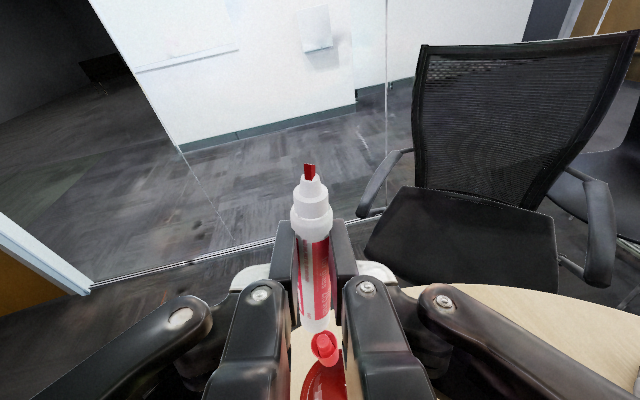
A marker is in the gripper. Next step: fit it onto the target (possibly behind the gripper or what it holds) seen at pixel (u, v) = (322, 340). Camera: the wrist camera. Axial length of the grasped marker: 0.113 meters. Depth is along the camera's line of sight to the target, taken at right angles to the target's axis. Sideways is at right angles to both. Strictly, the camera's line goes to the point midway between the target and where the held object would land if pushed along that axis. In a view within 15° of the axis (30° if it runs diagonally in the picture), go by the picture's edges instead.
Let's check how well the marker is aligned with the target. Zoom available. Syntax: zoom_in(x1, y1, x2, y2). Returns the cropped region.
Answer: zoom_in(260, 270, 360, 370)
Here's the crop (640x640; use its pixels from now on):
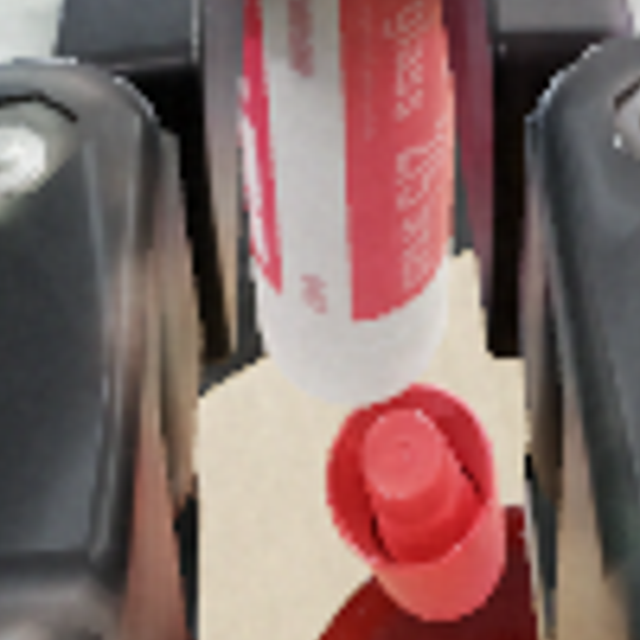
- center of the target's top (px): [400, 452]
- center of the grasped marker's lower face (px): [353, 312]
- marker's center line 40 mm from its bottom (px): [344, 82]
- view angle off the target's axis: 23°
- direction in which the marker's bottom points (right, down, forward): [0.01, 0.77, 0.64]
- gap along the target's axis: 25.5 mm
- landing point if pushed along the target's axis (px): [399, 422]
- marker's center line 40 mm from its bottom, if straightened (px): [260, 85]

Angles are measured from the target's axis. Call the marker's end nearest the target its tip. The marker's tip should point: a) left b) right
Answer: b

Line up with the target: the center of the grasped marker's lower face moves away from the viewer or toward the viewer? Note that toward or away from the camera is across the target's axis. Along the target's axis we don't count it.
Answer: toward

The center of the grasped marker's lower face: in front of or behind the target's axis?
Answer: behind

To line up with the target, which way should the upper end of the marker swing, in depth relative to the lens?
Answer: Away from the lens

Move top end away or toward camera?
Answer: away
